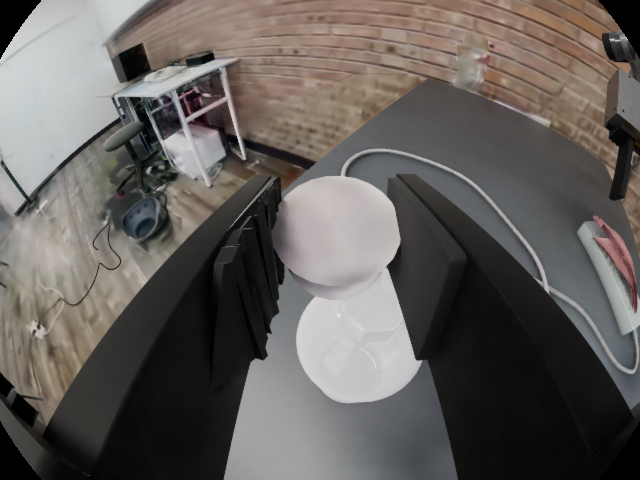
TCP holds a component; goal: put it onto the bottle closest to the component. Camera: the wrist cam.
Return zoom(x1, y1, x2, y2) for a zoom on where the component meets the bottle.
zoom(220, 160, 500, 440)
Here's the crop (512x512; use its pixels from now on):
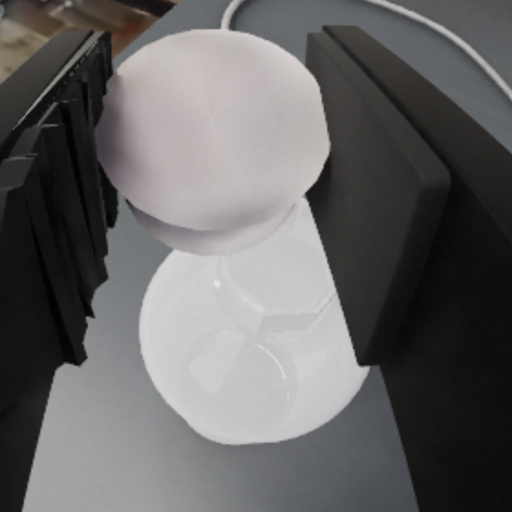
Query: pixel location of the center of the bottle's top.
(285, 252)
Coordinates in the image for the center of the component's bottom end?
(211, 168)
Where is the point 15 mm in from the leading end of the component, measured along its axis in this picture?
(212, 121)
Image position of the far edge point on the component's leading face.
(225, 96)
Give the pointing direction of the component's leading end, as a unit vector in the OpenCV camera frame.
[0.05, 0.50, 0.87]
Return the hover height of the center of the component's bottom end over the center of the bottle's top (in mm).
15.0 mm
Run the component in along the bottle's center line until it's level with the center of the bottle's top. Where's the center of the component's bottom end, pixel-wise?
(211, 211)
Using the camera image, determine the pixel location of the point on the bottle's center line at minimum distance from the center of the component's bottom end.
(297, 215)
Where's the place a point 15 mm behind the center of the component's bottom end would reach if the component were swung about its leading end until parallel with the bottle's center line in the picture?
(210, 111)
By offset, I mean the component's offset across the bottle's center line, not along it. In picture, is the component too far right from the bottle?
No
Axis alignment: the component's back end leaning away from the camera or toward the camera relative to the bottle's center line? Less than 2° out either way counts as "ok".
toward
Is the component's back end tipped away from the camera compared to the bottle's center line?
no
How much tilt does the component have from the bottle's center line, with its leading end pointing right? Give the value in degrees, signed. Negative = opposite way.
-2
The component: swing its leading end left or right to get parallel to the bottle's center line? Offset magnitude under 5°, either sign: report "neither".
neither
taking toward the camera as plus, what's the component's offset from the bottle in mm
-7.0 mm
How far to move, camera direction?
7.0 mm toward the camera.
